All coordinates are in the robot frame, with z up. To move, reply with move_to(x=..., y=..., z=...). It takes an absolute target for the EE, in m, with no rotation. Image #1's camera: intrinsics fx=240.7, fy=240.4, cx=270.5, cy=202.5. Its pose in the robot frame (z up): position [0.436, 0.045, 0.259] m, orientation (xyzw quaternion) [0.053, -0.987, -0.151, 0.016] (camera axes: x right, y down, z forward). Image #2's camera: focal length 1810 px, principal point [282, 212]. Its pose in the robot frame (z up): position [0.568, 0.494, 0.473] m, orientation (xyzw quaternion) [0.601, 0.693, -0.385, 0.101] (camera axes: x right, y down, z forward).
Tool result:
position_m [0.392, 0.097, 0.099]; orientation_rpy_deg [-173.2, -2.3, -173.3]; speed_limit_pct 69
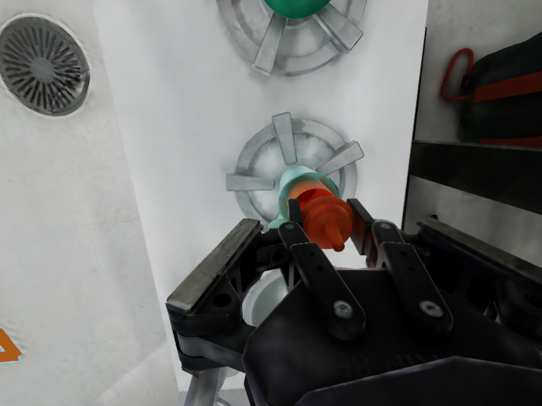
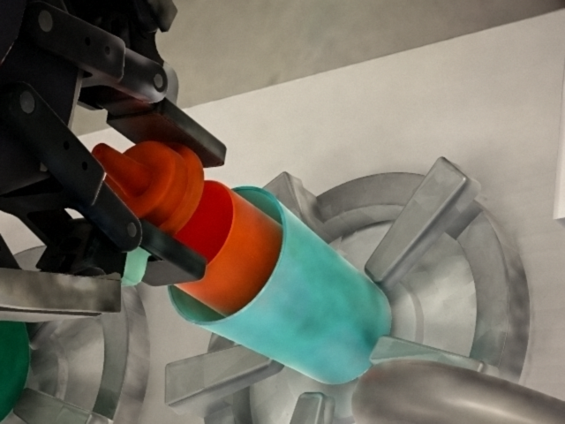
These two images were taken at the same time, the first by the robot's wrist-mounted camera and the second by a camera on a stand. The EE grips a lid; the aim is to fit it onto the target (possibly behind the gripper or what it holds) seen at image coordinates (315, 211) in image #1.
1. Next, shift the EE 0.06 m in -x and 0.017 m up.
move_to(x=0.332, y=0.097, z=0.116)
